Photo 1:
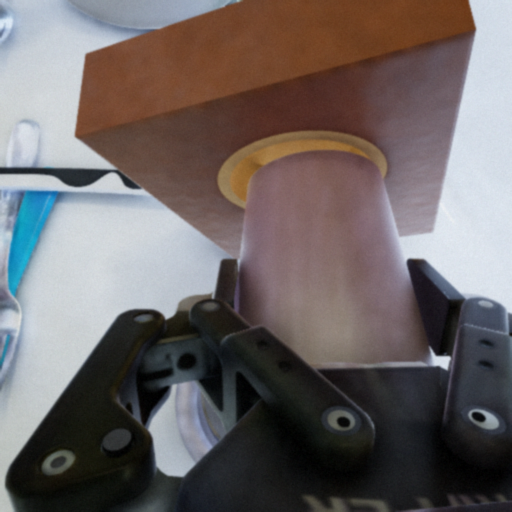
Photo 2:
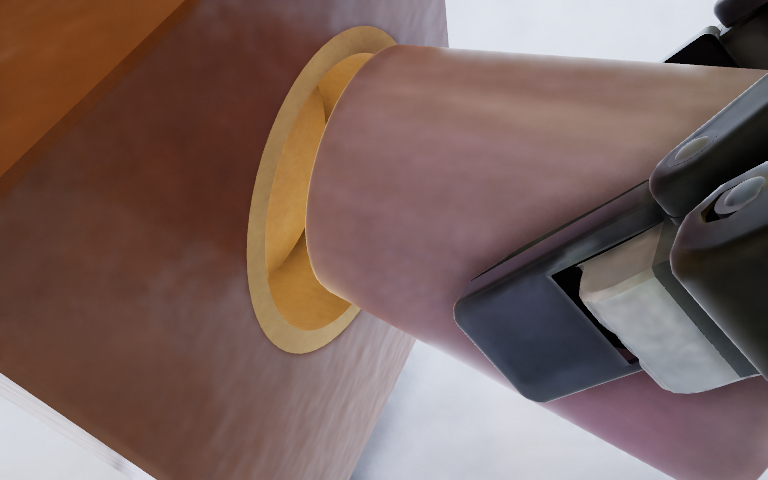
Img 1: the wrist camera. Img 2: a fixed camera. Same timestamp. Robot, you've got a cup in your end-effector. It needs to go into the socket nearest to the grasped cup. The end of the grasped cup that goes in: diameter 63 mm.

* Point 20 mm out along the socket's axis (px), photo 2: (429, 218)
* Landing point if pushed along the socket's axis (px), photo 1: (312, 175)
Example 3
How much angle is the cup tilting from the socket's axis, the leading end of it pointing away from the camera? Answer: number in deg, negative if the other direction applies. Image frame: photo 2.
-1
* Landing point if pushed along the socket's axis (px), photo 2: (357, 169)
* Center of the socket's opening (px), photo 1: (300, 181)
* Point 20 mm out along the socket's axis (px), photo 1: (303, 222)
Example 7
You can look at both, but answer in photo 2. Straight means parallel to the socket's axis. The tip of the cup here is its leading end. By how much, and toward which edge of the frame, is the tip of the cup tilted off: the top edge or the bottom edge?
2° toward the top edge
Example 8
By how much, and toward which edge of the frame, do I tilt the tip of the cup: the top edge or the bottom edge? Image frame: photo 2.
2° toward the bottom edge
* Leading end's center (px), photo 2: (368, 172)
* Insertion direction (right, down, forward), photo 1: [-0.03, -0.95, 0.32]
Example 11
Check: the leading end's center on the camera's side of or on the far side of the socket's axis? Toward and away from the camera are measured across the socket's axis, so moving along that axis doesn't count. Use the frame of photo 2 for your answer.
Far side
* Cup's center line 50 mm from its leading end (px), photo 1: (321, 295)
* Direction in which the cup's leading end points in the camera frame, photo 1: [-0.03, -0.96, 0.27]
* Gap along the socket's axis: 3 mm
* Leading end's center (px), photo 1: (312, 181)
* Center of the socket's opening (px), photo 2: (348, 197)
